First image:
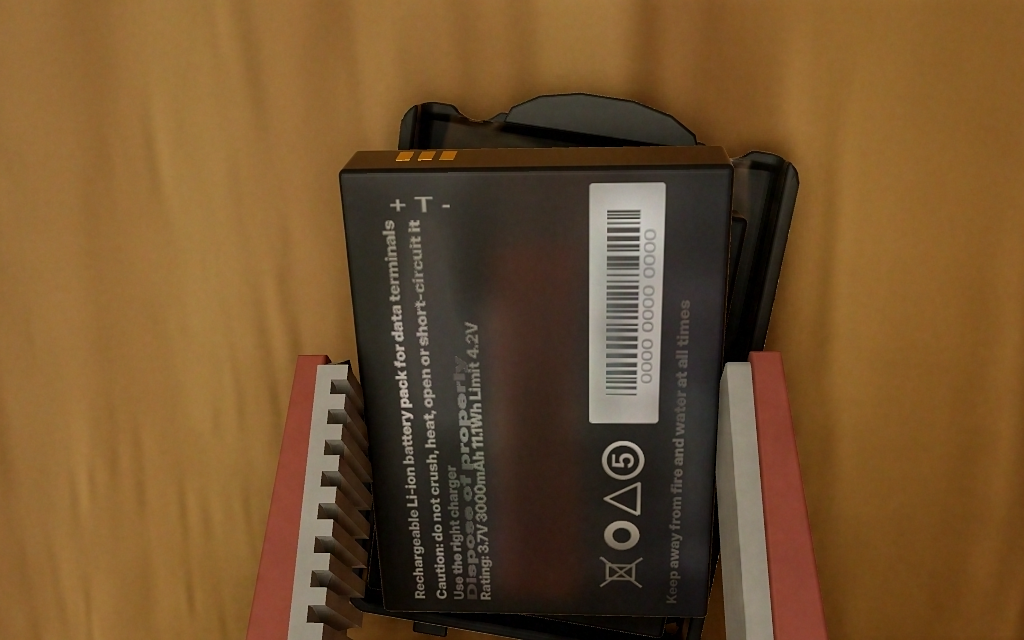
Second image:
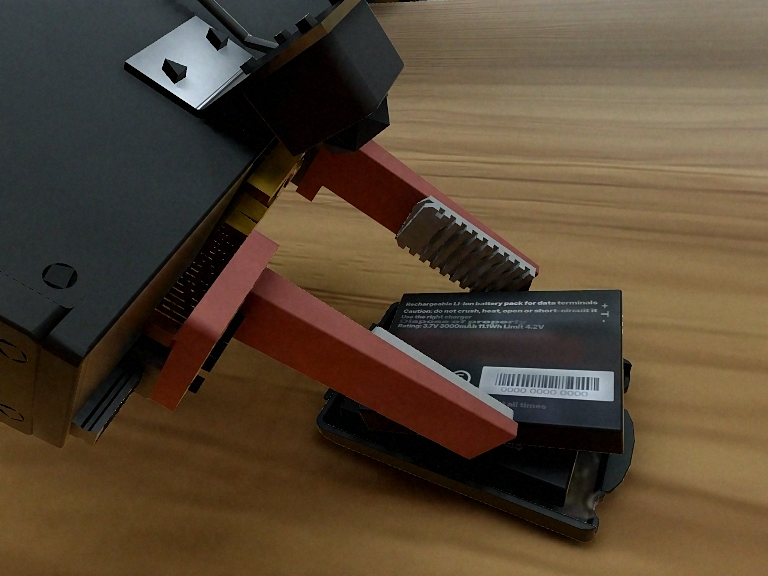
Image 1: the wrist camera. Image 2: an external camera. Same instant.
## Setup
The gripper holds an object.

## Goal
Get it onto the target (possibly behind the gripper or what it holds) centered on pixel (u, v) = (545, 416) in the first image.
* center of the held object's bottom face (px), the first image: [542, 380]
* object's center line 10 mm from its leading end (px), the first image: [539, 414]
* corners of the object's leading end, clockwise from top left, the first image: [353, 149], [725, 143], [700, 575], [395, 569]
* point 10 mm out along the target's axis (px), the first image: [542, 439]
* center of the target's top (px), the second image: [471, 380]
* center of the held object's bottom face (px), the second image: [497, 371]
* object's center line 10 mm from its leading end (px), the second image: [491, 349]
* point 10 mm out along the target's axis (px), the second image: [470, 360]
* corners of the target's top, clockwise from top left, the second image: [403, 302], [604, 353], [567, 492], [336, 408]
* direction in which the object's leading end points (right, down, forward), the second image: [0.30, 0.74, 0.61]
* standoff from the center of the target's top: 6.4 mm
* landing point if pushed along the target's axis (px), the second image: [496, 384]
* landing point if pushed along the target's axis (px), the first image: [544, 367]
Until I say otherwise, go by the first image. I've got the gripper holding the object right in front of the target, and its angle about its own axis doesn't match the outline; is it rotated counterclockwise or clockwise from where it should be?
It's rotated 9° counterclockwise from where it should be.
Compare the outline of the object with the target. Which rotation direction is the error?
Counterclockwise
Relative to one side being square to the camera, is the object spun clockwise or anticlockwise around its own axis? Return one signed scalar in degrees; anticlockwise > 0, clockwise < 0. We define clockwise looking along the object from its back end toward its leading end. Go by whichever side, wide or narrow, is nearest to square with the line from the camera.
+5
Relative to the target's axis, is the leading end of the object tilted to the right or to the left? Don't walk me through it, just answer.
left
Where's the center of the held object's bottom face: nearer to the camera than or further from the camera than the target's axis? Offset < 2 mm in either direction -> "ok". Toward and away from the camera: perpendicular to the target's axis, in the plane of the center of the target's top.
nearer
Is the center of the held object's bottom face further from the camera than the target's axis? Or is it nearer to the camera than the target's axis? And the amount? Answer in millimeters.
7.7 mm nearer
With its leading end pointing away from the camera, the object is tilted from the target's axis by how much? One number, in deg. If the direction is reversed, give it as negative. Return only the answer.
-10
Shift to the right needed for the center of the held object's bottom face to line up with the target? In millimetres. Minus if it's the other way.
+1.4
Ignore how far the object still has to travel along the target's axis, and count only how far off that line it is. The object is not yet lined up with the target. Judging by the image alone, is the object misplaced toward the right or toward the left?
Toward the left
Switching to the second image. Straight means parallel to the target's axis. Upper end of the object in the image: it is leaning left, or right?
left
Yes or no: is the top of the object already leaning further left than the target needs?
yes
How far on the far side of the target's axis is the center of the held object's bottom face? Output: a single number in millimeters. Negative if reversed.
-1.2
